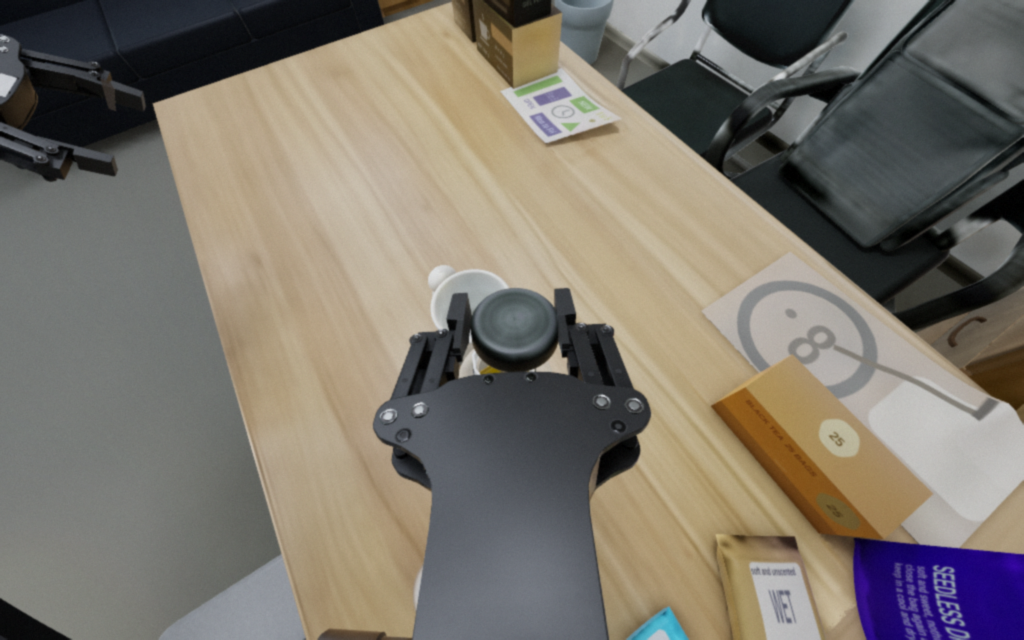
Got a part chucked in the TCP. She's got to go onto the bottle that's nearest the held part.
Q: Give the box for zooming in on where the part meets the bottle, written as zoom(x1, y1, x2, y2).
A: zoom(400, 200, 620, 420)
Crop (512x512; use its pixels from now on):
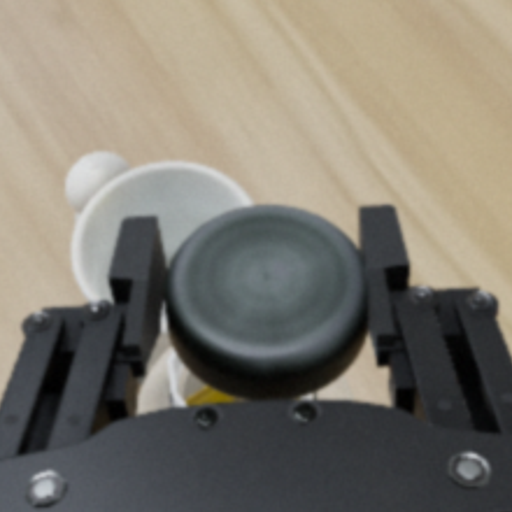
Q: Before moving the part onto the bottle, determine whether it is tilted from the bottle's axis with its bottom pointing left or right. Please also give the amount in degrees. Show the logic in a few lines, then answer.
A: Bottom at (268, 313)
10 mm back along its center line: (267, 285)
If it were straight, that would be at (267, 292)
The difference has a component of 1.1 px right
At about 5.11 px/mm, that's 1.1 / 5.11 = 0.2 mm
Its top leans asin(0.2 / 10) = 1° that way, so its bottom points left
Answer: 1° left
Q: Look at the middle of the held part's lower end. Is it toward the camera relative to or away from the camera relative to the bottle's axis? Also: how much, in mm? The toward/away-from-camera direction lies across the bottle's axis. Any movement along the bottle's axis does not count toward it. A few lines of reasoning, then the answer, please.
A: Bottom at (268, 313), bottle at (234, 367)
Gap along the axis ≈ 55.8 mm
Pushed straight on, it lands at (271, 400)
Its miss has a component of 36.2 px toward the camera
Scale that way ≈ 3.59 px/mm
Offset = 36.2 / 3.59 = 10.1 mm
Answer: 10.1 mm toward
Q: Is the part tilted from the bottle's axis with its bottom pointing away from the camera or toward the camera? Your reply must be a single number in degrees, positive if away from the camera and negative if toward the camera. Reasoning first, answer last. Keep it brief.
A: Bottom at (268, 313)
10 mm back along its center line: (267, 285)
If it were straight, that would be at (267, 292)
The difference has a component of 7.9 px away from the camera
At about 4.62 px/mm, that's 7.9 / 4.62 = 1.7 mm
Its top leans asin(1.7 / 10) = 10° that way, so its bottom points toward the camera
Answer: -10
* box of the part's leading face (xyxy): [167, 235, 369, 403]
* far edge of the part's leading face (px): (259, 235)
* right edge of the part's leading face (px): (368, 305)
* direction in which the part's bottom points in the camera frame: [0.02, 0.59, 0.81]
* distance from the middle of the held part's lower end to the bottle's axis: 13.5 mm
